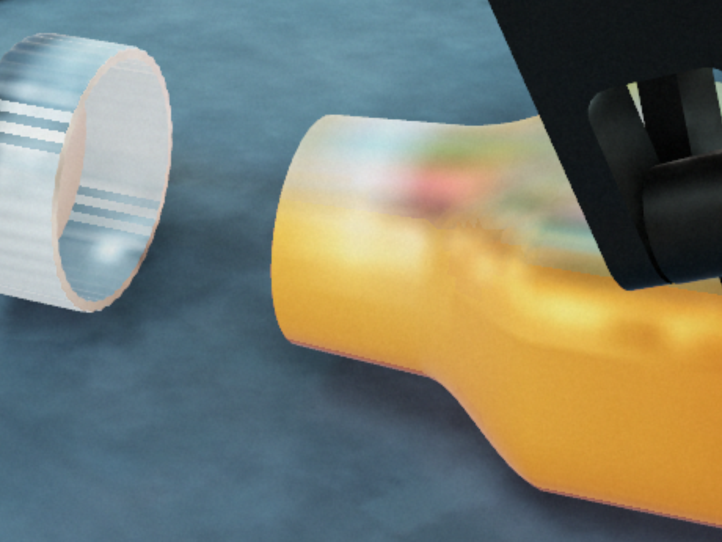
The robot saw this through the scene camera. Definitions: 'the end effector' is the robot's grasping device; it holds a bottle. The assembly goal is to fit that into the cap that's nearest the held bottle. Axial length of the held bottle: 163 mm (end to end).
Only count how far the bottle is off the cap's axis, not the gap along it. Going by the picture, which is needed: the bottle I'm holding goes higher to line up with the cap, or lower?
higher

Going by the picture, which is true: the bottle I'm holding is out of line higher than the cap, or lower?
lower

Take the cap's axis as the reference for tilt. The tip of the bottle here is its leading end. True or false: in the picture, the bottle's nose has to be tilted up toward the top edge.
True

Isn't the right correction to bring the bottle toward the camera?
No

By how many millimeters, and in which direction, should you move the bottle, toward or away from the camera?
3.3 mm away from the camera

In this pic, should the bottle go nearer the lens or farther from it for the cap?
Farther
